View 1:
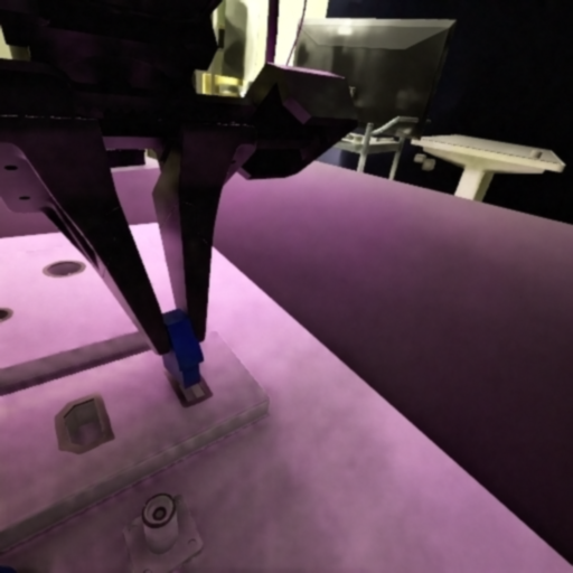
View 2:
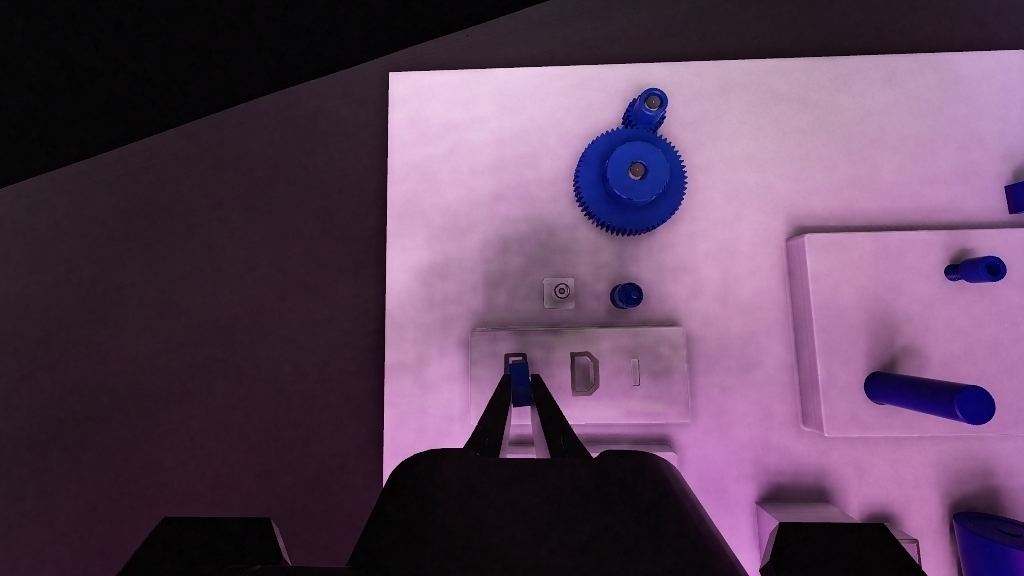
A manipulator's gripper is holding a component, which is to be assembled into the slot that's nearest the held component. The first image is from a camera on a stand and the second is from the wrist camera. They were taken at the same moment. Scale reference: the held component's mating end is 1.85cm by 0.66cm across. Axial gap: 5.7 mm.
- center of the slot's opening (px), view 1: (187, 381)
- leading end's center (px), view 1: (181, 373)
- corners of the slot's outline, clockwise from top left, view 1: (169, 369), (187, 363), (206, 394), (187, 402)
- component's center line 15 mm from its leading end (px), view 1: (177, 341)
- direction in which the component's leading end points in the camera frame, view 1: [-0.01, 0.92, 0.40]
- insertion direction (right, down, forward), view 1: [-0.13, 0.86, 0.50]
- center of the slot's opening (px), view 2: (515, 375)
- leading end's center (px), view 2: (520, 376)
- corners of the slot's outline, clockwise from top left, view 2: (508, 357), (522, 357), (523, 393), (509, 394)
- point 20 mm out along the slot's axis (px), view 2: (515, 382)
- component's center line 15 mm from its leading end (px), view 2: (520, 387)
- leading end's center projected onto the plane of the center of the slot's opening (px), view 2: (519, 374)
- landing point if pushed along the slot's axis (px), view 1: (182, 384)

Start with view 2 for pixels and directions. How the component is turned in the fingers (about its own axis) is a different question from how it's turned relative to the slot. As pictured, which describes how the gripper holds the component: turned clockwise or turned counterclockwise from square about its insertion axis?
It's held turned counterclockwise from square.

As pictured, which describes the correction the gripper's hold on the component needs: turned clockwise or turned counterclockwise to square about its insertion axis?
It needs to be turned clockwise.

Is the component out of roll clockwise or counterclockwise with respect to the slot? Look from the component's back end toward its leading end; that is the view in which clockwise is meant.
counterclockwise

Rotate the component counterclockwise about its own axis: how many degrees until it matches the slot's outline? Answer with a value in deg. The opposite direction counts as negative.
-6

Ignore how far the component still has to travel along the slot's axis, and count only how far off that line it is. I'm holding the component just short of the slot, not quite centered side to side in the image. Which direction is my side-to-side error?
Rightward.

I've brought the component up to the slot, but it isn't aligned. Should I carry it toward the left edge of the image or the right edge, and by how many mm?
The left edge, 2 mm

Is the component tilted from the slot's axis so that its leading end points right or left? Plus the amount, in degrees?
2 degrees left

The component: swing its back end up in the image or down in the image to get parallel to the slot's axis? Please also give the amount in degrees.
9 degrees up

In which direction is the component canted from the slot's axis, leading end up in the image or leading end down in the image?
up

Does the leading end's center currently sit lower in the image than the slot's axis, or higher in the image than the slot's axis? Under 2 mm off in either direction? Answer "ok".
ok
